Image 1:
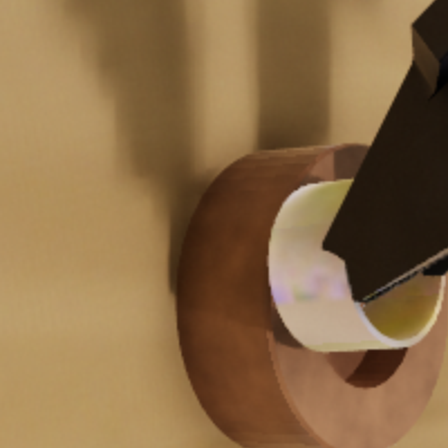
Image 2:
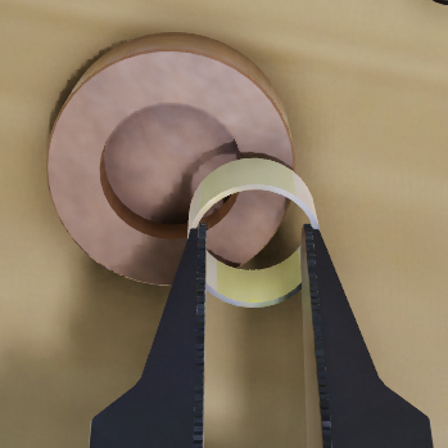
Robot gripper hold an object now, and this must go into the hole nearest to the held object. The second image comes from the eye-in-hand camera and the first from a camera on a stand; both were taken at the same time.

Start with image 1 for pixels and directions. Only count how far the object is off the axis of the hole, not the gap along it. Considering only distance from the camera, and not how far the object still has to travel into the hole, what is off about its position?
It is too close to the camera

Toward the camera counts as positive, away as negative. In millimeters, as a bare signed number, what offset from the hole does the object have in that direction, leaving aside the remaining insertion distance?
14

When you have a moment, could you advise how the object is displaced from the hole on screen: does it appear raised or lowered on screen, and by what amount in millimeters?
Raised, 4 mm

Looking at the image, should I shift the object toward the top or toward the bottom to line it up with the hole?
Shift it toward the bottom of the image.

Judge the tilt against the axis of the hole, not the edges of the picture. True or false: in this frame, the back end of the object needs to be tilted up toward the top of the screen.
False

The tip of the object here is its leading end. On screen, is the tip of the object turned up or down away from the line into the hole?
down
